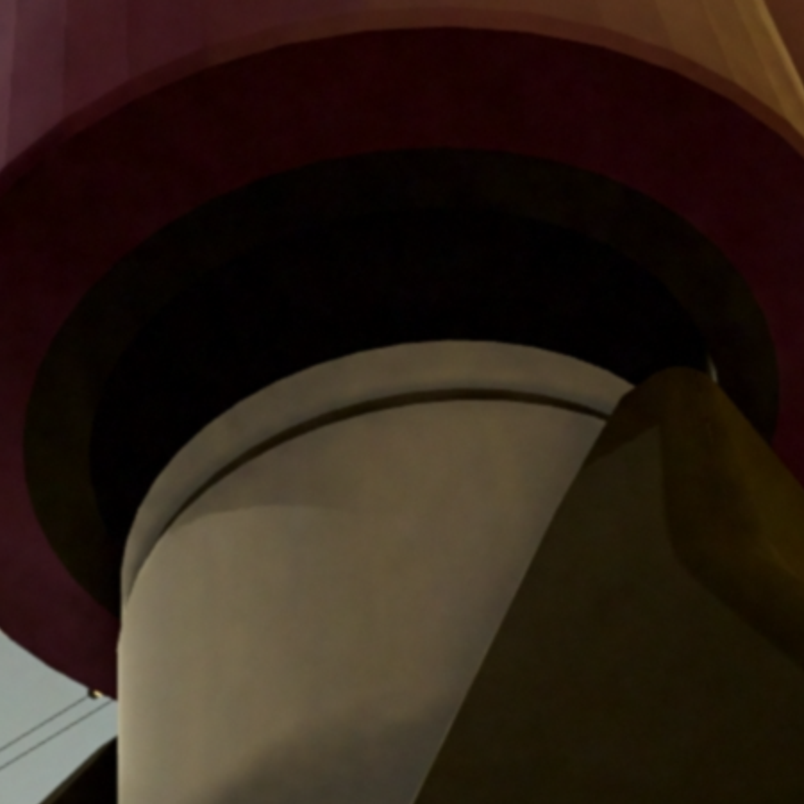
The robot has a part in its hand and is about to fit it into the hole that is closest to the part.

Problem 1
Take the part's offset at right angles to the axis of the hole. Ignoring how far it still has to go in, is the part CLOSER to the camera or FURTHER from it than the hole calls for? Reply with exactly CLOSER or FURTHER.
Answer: FURTHER
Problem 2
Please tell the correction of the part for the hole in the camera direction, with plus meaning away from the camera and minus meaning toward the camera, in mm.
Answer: -4.5 mm
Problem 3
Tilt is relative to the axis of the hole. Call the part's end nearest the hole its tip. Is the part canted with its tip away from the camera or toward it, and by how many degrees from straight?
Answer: Tip away from the camera, 3°
